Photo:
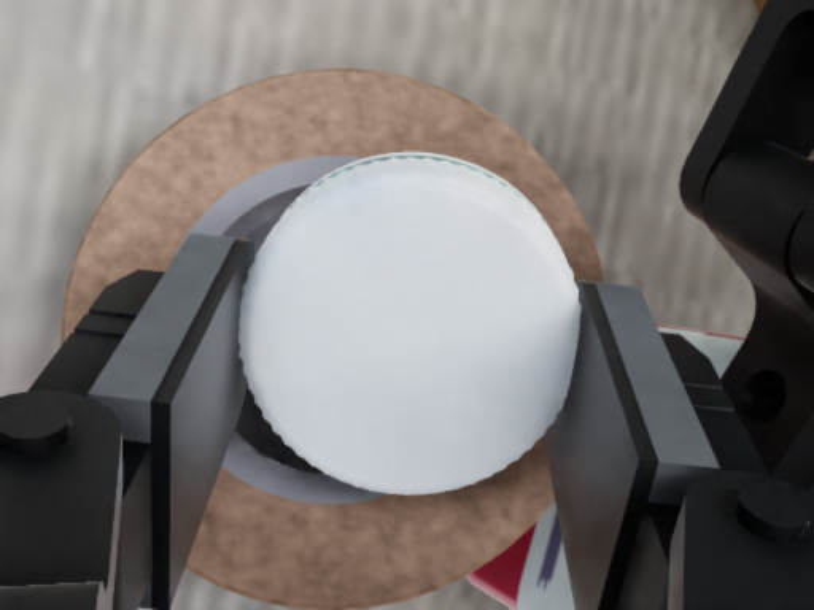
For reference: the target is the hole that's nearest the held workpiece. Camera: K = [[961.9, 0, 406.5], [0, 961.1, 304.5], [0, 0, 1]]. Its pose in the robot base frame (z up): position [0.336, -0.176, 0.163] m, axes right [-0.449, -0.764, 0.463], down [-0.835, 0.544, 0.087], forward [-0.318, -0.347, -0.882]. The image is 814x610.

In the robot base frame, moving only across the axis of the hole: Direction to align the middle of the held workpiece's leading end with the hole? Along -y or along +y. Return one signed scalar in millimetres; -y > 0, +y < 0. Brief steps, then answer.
Move right ≈ -10.3 mm, along [-0.45, -0.76, 0.47]
Move down in the image ≈ -0.3 mm, along [-0.76, 0.60, 0.26]
y: -10.3 × -0.76 + -0.3 × 0.6 = 7.6 mm
Final answer: -7.6

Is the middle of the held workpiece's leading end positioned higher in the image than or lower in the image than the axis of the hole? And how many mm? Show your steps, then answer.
Leading end at [411, 308], hole at [334, 323]
Gap along the axis ≈ 12.0 mm
Pushed straight in, it lands at [411, 325]
Its miss has a component of 2.2 px down in the image
Scale that way ≈ 7.32 px/mm
Offset = 2.2 / 7.32 = 0.3 mm
Final answer: Lower, 0.3 mm

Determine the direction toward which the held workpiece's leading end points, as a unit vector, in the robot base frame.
[-0.06, -0.51, -0.86]

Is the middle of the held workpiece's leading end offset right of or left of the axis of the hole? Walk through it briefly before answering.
Leading end at [411, 308], hole at [334, 323]
Gap along the axis ≈ 12.0 mm
Pushed straight in, it lands at [411, 325]
Its miss has a component of 76.9 px right
Scale that way ≈ 7.44 px/mm
Offset = 76.9 / 7.44 = 10.3 mm
Final answer: Right

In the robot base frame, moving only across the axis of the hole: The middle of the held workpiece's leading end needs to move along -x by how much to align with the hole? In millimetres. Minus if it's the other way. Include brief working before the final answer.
Move right ≈ -10.3 mm, along [-0.45, -0.76, 0.47]
Move down in the image ≈ -0.3 mm, along [-0.76, 0.60, 0.26]
x: -10.3 × -0.45 + -0.3 × -0.76 = 4.9 mm
Final answer: -4.9

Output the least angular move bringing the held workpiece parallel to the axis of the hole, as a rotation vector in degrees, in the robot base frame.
[14, 22, -14]

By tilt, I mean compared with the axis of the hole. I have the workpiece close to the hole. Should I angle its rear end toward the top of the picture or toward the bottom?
Top

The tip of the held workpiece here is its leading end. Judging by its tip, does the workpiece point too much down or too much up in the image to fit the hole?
up

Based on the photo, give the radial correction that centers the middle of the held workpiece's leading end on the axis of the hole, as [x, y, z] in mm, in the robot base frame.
[4.8, 7.7, -4.9]

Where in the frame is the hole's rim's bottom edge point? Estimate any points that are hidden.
[332, 474]

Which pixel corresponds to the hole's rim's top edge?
[337, 181]

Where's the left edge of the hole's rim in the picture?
[186, 323]

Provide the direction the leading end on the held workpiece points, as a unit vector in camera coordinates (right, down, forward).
[0.02, -0.30, 0.95]

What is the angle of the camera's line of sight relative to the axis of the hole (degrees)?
11°

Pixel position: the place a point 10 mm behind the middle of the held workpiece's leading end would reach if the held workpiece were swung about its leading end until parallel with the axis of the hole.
[411, 290]
